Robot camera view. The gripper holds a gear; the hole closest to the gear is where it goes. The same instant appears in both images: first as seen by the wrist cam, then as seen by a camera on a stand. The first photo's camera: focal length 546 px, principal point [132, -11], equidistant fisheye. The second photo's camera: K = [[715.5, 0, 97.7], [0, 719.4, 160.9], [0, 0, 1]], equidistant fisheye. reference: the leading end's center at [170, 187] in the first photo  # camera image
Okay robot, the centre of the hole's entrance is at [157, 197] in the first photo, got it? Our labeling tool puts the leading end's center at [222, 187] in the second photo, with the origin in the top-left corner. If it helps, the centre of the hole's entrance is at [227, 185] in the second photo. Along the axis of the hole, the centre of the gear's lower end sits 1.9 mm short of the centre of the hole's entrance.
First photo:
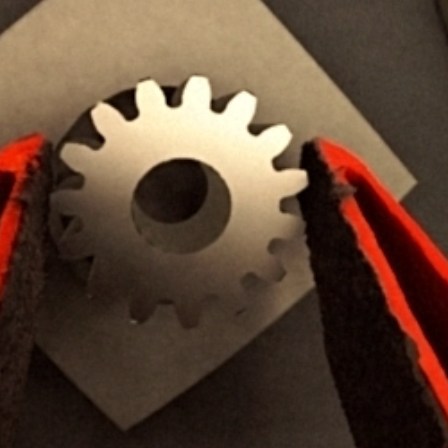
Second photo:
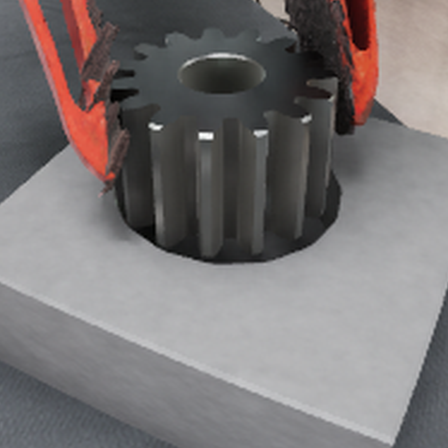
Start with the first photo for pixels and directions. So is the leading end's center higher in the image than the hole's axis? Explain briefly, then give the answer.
Leading end at [170, 187], hole at [157, 197]
Gap along the axis ≈ 1.9 mm
Pushed straight in, it lands at [170, 186]
Its miss has a component of 11.4 px toward the top of the picture
Scale that way ≈ 4.74 px/mm
Offset = 11.4 / 4.74 = 2.4 mm
Answer: yes

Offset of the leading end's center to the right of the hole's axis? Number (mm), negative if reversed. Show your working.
Leading end at [170, 187], hole at [157, 197]
Gap along the axis ≈ 1.9 mm
Pushed straight in, it lands at [170, 186]
Its miss has a component of 12.2 px to the right
Scale that way ≈ 4.87 px/mm
Offset = 12.2 / 4.87 = 2.5 mm
Answer: 2.5
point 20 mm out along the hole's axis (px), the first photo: [160, 210]
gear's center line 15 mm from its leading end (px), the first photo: [176, 197]
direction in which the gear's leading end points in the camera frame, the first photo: [0.00, 0.24, 0.97]
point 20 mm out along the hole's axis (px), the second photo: [231, 100]
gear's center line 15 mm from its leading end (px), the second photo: [222, 122]
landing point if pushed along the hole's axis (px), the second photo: [221, 195]

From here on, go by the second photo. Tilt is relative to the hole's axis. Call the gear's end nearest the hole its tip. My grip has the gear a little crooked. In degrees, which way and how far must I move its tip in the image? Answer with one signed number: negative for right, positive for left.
2°

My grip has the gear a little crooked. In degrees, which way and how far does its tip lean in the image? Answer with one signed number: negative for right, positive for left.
-2°
